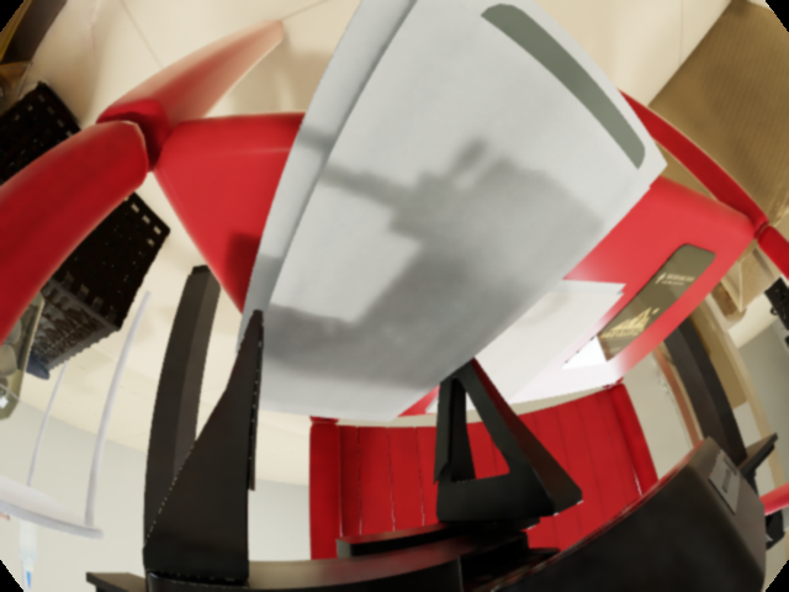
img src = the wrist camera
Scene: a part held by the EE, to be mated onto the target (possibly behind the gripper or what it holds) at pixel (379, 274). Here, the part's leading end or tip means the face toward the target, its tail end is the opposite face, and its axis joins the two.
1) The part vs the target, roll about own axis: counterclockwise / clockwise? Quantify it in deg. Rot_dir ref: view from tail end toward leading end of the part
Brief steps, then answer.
Across its leading end, its midline runs from [276, 284] to [495, 335]
Matched to the target, that would run from [276, 286] to [496, 334]
So it's rolled about 1° clockwise
Answer: 1° clockwise
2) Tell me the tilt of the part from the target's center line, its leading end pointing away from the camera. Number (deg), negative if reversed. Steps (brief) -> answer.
Leading end at [406, 315]
10 mm back along its center line: [411, 341]
If it were straight, that would be at [411, 342]
The difference has a component of 0.7 px towards the camera
At about 1.62 px/mm, that's 0.7 / 1.62 = 0.4 mm
Its tail end leans asin(0.4 / 10) = 2° that way, so its leading end points away from the camera
Answer: 2
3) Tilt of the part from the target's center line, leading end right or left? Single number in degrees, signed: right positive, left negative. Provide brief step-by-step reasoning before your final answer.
Leading end at [406, 315]
10 mm back along its center line: [411, 341]
If it were straight, that would be at [411, 342]
The difference has a component of 0.9 px right
At about 3.31 px/mm, that's 0.9 / 3.31 = 0.3 mm
Its tail end leans asin(0.3 / 10) = 2° that way, so its leading end points left
Answer: -2
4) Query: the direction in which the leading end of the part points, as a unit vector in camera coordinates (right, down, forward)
[-0.15, -0.75, 0.65]
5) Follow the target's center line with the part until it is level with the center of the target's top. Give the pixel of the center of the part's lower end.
[398, 274]
